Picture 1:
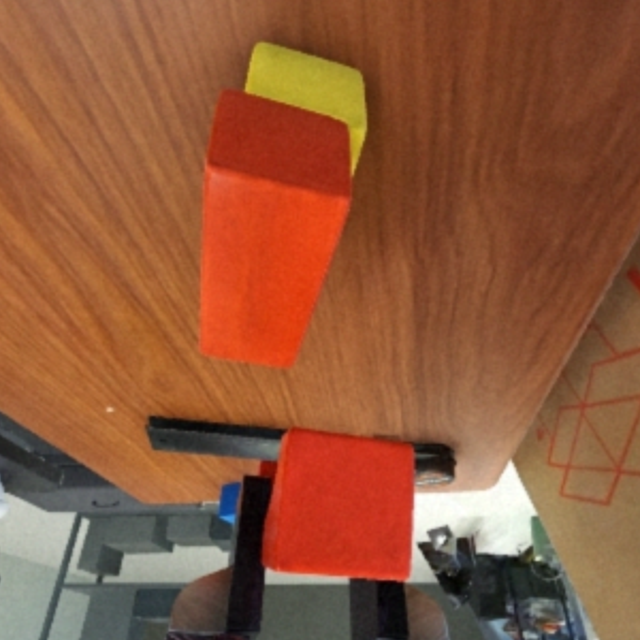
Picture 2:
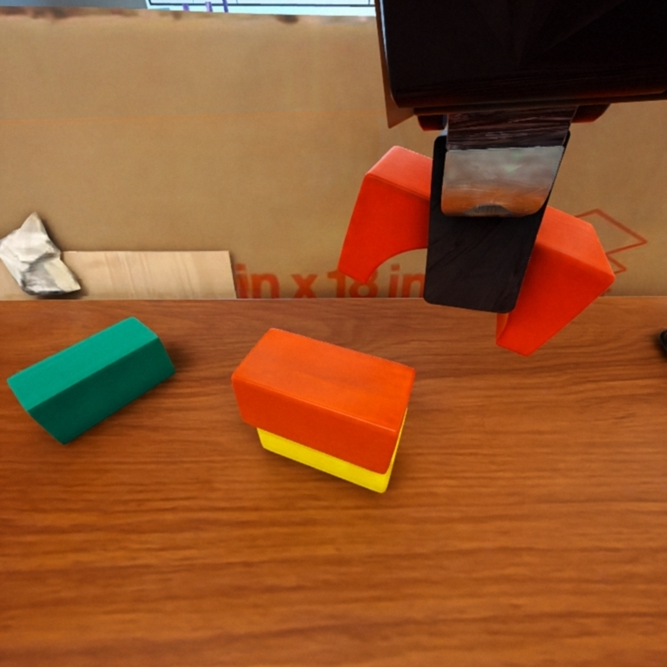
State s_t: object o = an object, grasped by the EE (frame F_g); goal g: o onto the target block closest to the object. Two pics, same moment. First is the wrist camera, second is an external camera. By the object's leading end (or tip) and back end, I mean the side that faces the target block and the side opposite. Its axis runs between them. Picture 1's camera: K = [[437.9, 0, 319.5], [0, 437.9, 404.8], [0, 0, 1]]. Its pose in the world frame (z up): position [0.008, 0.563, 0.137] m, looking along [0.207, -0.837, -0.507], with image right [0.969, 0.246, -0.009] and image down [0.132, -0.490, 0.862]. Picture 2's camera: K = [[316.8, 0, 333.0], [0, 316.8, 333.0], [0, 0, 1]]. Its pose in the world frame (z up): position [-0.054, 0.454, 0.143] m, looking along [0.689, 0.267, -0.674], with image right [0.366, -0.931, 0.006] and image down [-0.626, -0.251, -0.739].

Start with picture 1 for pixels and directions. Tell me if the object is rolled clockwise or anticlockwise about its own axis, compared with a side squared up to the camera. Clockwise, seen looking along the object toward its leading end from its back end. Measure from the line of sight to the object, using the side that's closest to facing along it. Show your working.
Across its leading end, its midline runs from (269, 448) to (370, 461)
Square to the camera, that would run from (269, 450) to (373, 459)
So it's rolled about 13° clockwise
Final answer: clockwise

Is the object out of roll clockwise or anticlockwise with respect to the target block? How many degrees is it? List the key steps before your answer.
Across its leading end, its midline runs from (269, 448) to (370, 461)
Matched to the target block, that would run from (269, 448) to (371, 461)
So it's rolled about 0°
Final answer: 0°

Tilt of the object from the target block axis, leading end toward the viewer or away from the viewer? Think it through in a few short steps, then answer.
If it were straight, the object would be seen about 66° from end-on
It's seen about 80° from end-on
Its back end leans 80 - 66 = 14° away from the viewer, so its leading end points toward the viewer
Final answer: toward

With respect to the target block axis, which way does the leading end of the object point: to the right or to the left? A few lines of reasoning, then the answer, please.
Leading end at (321, 455)
20 mm back along its center line: (315, 529)
If it were straight, that would be at (321, 526)
The difference has a component of 4.2 px to the left
At about 3.82 px/mm, that's 4.2 / 3.82 = 1.1 mm
Its back end leans asin(1.1 / 20) = 3° that way, so its leading end points to the right
Final answer: right

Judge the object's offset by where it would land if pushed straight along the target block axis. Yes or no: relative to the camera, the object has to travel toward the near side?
Yes

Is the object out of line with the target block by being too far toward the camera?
No
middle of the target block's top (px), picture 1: (260, 295)
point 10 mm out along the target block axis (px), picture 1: (257, 326)
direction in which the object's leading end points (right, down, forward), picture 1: [0.08, -0.95, 0.29]
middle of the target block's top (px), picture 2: (324, 371)
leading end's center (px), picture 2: (435, 287)
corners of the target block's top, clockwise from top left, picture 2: (270, 325), (418, 366), (400, 435), (227, 376)
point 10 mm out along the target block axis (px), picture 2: (324, 351)
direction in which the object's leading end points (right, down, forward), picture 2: [-0.23, 0.64, 0.73]
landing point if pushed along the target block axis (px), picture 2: (419, 349)
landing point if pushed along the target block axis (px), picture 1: (322, 373)
